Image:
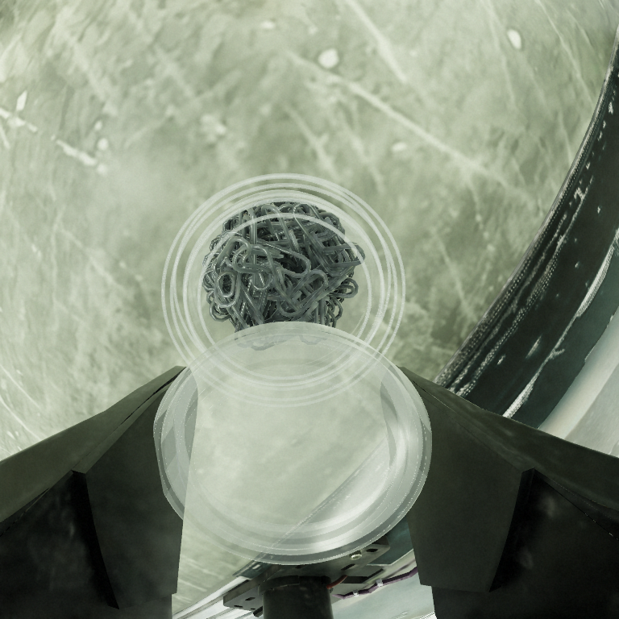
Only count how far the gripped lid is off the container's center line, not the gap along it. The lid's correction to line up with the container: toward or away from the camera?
Toward
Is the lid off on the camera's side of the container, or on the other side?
the other side
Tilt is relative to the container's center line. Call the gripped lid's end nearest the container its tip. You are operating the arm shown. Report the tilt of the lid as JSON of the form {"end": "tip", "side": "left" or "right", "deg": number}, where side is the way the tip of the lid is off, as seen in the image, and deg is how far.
{"end": "tip", "side": "right", "deg": 2}
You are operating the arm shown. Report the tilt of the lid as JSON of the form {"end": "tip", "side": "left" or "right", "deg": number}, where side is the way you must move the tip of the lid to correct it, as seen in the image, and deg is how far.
{"end": "tip", "side": "left", "deg": 2}
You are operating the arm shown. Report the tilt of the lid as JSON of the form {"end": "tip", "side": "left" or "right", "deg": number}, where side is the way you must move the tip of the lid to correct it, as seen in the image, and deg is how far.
{"end": "tip", "side": "left", "deg": 2}
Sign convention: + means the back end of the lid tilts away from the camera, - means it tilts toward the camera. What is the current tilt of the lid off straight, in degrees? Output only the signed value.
-15
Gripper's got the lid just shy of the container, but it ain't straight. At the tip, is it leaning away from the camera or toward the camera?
Away
